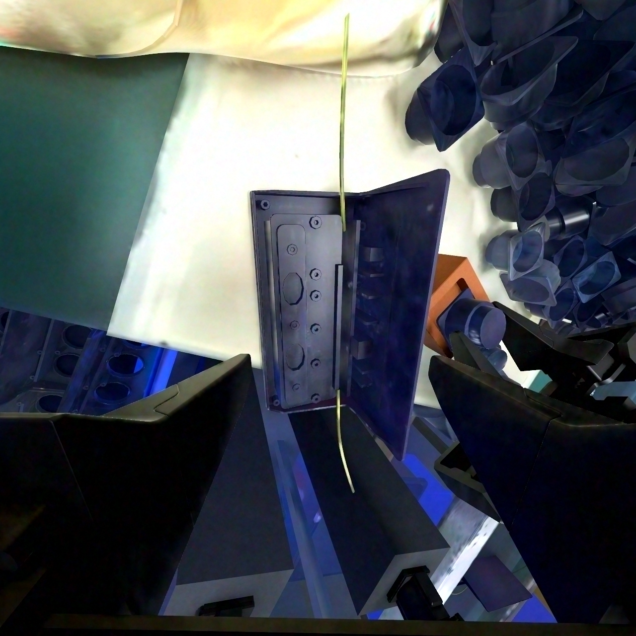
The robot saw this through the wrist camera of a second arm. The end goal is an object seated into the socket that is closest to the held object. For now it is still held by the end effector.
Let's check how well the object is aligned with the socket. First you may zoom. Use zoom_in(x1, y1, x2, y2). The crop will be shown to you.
zoom_in(390, 270, 520, 400)
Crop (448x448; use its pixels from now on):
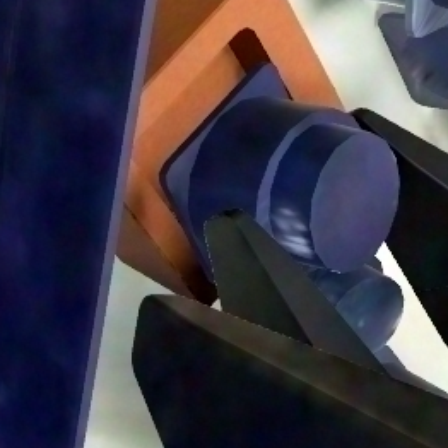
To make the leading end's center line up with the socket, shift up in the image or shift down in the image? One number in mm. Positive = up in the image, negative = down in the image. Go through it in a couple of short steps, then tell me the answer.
Leading end at (238, 175), socket at (222, 141)
Gap along the axis ≈ 6.0 mm
Pushed straight in, it lands at (219, 168)
Its miss has a component of 26.6 px down in the image
Scale that way ≈ 3.98 px/mm
Offset = 26.6 / 3.98 = 6.7 mm
So: 6.7
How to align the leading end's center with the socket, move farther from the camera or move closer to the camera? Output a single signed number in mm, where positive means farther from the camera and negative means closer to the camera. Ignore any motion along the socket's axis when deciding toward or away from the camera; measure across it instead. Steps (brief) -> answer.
Leading end at (238, 175), socket at (222, 141)
Gap along the axis ≈ 6.0 mm
Pushed straight in, it lands at (219, 168)
Its miss has a component of 8.7 px farther from the camera
Scale that way ≈ 2.71 px/mm
Offset = 8.7 / 2.71 = 3.2 mm
So: -3.2
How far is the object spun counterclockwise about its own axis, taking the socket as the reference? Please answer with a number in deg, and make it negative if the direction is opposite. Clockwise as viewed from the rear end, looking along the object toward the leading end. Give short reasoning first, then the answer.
Across its leading end, its midline runs from (185, 234) to (289, 119)
Matched to the socket, that would run from (189, 241) to (285, 111)
So it's rolled about 8° clockwise
So: -8
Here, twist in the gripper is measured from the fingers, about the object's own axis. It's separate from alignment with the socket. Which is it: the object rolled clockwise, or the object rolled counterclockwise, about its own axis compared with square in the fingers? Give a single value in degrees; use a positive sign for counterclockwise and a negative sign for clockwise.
11
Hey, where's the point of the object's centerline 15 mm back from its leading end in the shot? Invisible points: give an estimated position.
(295, 189)
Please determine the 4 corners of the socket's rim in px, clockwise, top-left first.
(248, 20), (311, 131), (199, 251), (125, 151)
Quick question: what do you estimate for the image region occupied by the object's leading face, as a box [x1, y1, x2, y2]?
[154, 55, 312, 289]
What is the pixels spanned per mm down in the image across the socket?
4.0
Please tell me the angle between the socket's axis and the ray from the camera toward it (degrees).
51
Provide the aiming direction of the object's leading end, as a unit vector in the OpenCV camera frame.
[-0.42, -0.21, 0.88]
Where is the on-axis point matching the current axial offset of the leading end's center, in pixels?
(242, 148)
